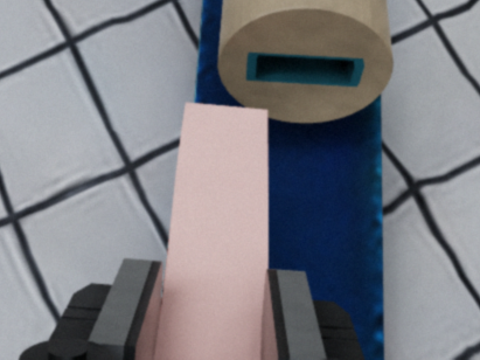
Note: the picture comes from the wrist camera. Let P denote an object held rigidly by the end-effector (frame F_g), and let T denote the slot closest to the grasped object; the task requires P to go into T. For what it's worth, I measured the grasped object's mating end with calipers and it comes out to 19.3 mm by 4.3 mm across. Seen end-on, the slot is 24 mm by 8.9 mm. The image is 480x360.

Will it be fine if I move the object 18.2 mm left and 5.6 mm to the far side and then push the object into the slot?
Not yet. That move goes the wrong way. Swing the object's back end 4° to the far side, pivoting on its leading end. Move the object 18.2 mm right and 5.6 mm to the far side. Then push it straight in.

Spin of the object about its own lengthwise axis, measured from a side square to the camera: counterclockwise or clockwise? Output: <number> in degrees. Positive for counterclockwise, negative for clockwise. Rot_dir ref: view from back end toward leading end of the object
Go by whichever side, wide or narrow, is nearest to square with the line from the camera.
0
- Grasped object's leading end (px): (226, 110)
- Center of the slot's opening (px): (304, 69)
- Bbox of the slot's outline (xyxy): [255, 54, 355, 84]
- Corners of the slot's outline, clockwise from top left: (257, 54), (355, 60), (350, 84), (255, 78)
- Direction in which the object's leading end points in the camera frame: [0.05, -0.66, 0.75]
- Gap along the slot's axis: 18.1 mm
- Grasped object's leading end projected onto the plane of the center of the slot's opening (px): (230, 52)
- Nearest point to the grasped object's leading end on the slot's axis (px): (305, 128)
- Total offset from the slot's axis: 19.0 mm
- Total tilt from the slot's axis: 4°
